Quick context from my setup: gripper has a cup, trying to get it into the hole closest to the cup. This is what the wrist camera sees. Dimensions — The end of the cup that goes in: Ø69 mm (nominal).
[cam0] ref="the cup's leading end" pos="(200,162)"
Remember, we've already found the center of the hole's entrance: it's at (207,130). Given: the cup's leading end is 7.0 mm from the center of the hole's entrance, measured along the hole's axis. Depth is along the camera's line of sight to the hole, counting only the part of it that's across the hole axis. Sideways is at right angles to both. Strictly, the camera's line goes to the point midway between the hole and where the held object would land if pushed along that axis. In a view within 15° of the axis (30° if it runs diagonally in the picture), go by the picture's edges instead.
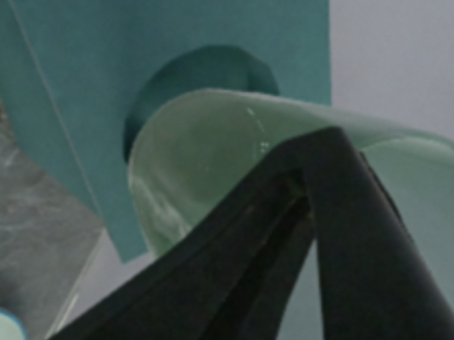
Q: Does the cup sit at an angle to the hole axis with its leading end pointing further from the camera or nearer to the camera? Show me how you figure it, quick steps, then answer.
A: Leading end at (200,162)
50 mm back along its center line: (268,219)
If it were straight, that would be at (268,239)
The difference has a component of 12.8 px nearer to the camera
At about 2.03 px/mm, that's 12.8 / 2.03 = 6.3 mm
Its back end leans asin(6.3 / 50) = 7° that way, so its leading end points further from the camera
Final answer: further
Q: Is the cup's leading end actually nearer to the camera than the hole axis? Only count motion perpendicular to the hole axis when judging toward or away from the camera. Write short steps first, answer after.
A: Leading end at (200,162), hole at (207,130)
Gap along the axis ≈ 7.0 mm
Pushed straight in, it lands at (192,154)
Its miss has a component of 6.9 px further from the camera
Scale that way ≈ 1.93 px/mm
Offset = 6.9 / 1.93 = 3.6 mm
Final answer: no
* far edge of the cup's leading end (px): (241,203)
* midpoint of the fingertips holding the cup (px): (319,153)
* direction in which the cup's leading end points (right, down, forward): [-0.42, -0.33, 0.84]
